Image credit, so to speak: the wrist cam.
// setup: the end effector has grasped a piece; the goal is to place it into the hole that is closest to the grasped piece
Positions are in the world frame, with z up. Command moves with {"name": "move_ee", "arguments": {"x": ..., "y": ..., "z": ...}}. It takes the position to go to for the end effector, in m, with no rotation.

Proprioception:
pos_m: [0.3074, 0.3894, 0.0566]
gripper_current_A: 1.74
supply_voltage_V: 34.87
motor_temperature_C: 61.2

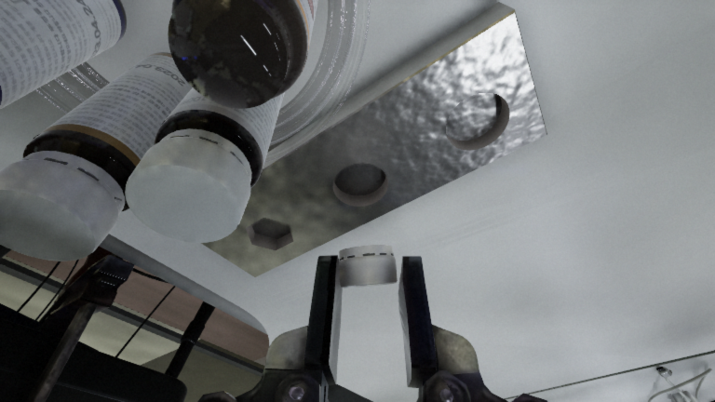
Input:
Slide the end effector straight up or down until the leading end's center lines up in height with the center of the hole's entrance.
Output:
{"name": "move_ee", "arguments": {"x": 0.3074, "y": 0.3894, "z": 0.0205}}

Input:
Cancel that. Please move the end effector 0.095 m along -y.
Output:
{"name": "move_ee", "arguments": {"x": 0.3074, "y": 0.2944, "z": 0.0566}}
